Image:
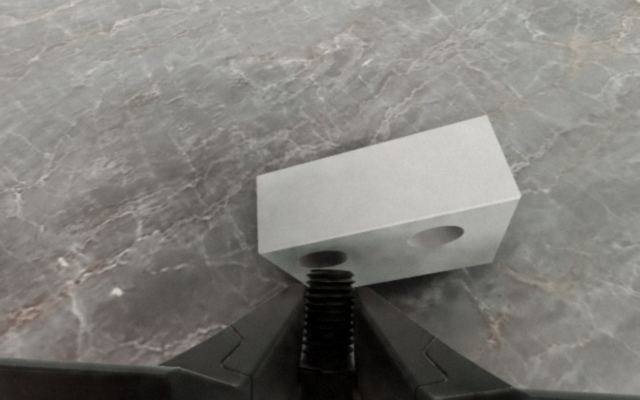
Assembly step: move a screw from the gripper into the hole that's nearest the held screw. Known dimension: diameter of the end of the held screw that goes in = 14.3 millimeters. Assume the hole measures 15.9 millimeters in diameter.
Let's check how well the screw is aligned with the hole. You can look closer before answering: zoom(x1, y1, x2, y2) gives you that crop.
zoom(190, 140, 450, 400)
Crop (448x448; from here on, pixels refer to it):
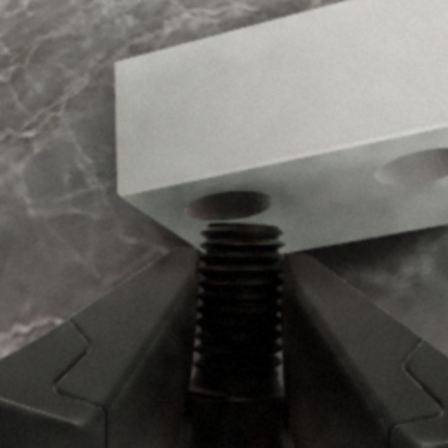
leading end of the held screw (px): [242, 225]
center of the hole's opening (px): [229, 206]
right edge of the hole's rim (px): [273, 201]
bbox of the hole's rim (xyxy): [185, 190, 273, 221]
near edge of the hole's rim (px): [227, 191]
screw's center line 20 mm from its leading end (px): [237, 353]
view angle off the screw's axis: 86 degrees
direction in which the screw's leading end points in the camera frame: [0.05, -0.97, 0.26]
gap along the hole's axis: 5.1 mm
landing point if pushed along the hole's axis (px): [239, 196]
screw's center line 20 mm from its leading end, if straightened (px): [258, 352]

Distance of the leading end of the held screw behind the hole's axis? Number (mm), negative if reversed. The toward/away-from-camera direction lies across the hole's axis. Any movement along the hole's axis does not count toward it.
-4.9

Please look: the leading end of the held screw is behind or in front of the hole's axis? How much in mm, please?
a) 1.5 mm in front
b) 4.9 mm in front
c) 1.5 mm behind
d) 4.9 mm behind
b

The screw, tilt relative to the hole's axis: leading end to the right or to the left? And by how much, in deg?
right, 10 degrees

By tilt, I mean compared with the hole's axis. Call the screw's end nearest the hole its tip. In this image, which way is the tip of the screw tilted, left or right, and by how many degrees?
Right, 10 degrees

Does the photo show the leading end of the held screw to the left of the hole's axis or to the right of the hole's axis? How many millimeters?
right, 2.0 mm

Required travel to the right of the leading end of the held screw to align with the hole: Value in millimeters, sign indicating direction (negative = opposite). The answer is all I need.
-2.0

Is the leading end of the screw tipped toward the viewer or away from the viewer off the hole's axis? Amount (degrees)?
toward, 13 degrees

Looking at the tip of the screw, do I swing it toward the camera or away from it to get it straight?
Away
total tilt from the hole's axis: 16 degrees
